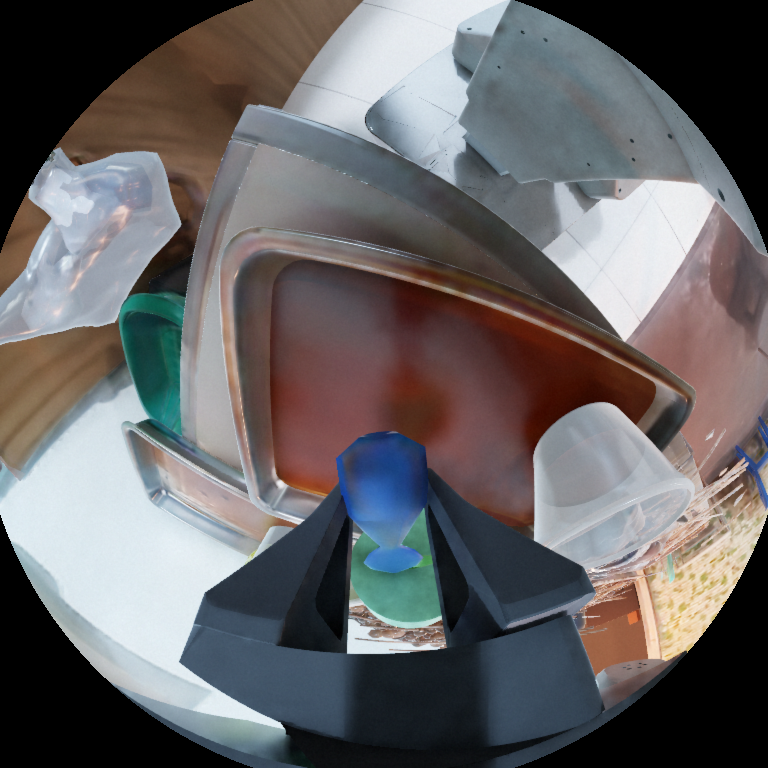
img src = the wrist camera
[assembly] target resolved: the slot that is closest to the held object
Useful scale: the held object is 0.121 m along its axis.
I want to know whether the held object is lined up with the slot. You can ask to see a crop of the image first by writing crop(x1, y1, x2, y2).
crop(340, 450, 500, 610)
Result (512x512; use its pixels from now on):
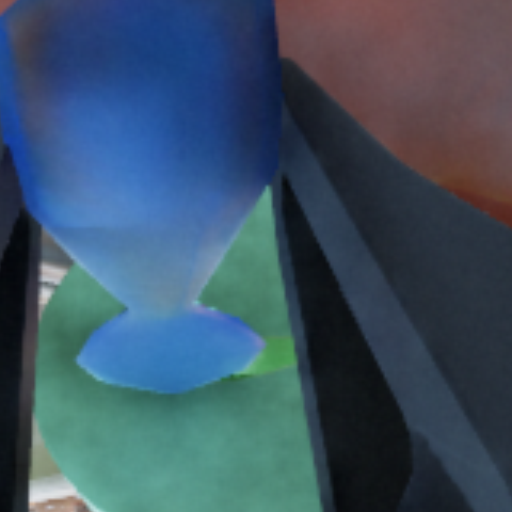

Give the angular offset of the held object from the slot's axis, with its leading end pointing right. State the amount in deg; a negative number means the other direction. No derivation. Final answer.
0

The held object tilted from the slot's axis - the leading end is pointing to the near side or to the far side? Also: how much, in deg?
0°

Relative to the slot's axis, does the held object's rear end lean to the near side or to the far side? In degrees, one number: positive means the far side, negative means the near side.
0

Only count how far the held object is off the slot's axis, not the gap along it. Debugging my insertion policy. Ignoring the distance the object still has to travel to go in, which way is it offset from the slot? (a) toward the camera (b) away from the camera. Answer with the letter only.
a

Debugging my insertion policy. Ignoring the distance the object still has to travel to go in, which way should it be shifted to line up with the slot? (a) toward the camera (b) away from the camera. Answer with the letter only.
b

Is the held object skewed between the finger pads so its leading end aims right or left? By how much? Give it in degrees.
1° right
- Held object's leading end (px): (175, 385)
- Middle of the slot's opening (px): (231, 360)
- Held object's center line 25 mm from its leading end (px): (170, 346)
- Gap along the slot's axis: 1.4 mm
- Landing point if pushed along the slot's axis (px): (175, 387)
